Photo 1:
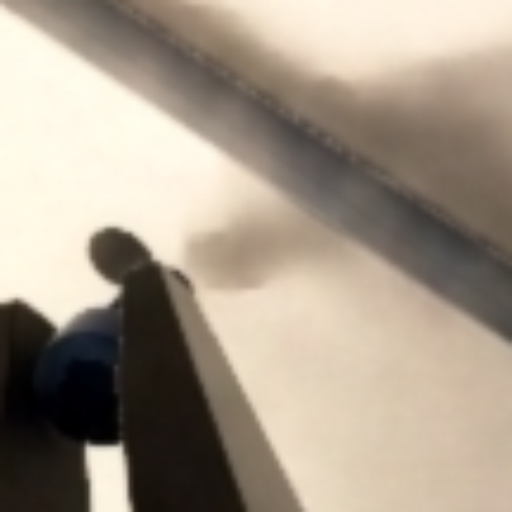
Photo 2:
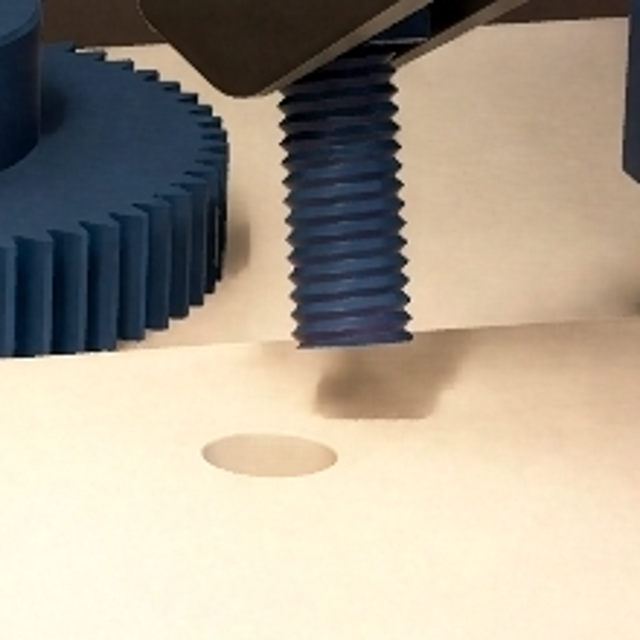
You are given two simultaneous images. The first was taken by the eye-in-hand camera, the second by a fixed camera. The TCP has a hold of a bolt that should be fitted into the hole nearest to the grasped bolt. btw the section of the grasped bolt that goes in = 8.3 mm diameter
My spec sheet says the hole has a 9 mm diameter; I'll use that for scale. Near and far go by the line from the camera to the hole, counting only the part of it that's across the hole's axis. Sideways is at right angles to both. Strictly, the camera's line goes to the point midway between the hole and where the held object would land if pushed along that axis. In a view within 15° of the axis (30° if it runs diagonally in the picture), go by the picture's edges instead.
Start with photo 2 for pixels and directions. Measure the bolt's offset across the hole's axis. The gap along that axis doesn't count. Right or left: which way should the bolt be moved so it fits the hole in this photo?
left

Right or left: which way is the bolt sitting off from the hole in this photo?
right

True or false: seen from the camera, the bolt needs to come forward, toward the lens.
True

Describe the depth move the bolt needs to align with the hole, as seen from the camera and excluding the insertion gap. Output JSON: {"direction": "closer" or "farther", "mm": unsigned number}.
{"direction": "closer", "mm": 6}

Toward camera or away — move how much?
6 mm toward the camera.

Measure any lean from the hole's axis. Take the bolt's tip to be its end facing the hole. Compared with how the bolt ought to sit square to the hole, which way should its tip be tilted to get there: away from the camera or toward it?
Away from the camera

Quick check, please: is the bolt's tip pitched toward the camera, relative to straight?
Yes

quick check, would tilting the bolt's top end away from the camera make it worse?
yes

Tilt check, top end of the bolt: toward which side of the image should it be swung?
Right

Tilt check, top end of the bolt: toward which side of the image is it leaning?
Left
